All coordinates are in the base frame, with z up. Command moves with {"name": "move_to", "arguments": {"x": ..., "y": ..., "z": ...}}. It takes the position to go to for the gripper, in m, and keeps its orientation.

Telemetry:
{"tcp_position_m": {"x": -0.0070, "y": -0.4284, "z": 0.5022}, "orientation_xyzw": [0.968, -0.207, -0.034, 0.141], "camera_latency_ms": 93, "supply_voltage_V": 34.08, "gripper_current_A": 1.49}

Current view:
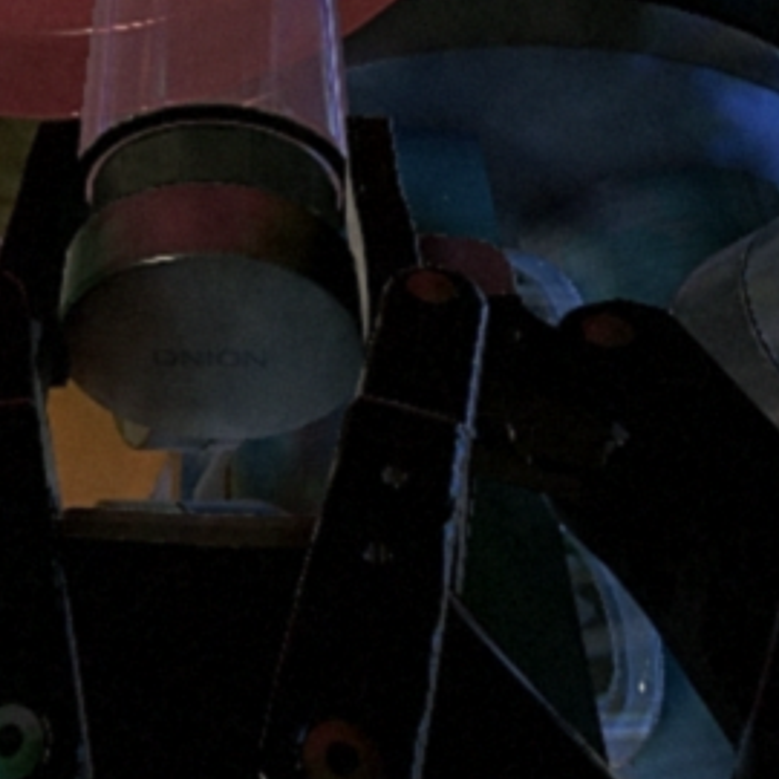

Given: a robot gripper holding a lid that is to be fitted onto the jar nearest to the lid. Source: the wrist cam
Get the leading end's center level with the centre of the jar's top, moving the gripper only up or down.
{"name": "move_to", "arguments": {"x": -0.0070, "y": -0.4284, "z": 0.4990}}

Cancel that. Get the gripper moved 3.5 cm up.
{"name": "move_to", "arguments": {"x": -0.0070, "y": -0.4284, "z": 0.5372}}

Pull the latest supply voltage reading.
34.08 V
